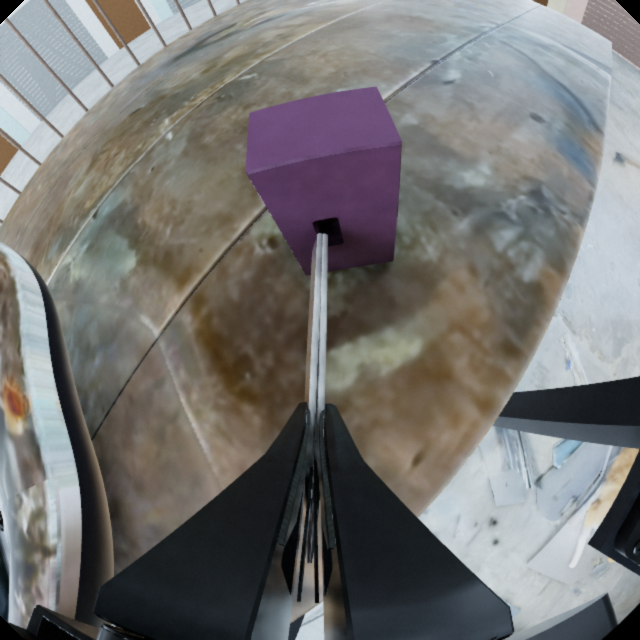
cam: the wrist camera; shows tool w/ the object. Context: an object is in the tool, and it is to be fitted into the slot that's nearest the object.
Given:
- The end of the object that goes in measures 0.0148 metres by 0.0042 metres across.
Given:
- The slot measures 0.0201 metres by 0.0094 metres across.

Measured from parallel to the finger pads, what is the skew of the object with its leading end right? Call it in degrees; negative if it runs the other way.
0

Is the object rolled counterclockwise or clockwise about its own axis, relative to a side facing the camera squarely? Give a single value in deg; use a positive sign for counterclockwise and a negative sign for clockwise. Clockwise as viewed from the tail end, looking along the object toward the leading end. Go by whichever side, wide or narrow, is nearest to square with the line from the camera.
-8

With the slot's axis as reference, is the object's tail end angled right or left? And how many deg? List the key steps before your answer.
Leading end at (319, 242)
50 mm back along its center line: (314, 377)
If it were straight, that would be at (336, 376)
The difference has a component of 21.1 px left
At about 3.04 px/mm, that's 21.1 / 3.04 = 6.9 mm
Its tail end leans asin(6.9 / 50) = 8° that way, so its leading end points right
Answer: 8 degrees left

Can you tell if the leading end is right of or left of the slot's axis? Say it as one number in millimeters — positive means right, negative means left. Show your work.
Leading end at (319, 242), slot at (329, 233)
Gap along the axis ≈ 3.7 mm
Pushed straight in, it lands at (318, 234)
Its miss has a component of 10.4 px left
Scale that way ≈ 2.61 px/mm
Offset = 10.4 / 2.61 = 4.0 mm
Answer: -4.0

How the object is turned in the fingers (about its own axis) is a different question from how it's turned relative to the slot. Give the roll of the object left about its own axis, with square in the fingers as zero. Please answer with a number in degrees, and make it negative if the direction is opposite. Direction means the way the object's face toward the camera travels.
-8

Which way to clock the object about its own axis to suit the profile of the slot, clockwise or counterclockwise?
counterclockwise

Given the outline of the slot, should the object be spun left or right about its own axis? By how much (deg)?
19 degrees left
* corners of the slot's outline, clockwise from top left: (311, 221), (337, 216), (344, 243), (321, 247)
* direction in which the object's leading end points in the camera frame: [0.03, -0.96, 0.26]
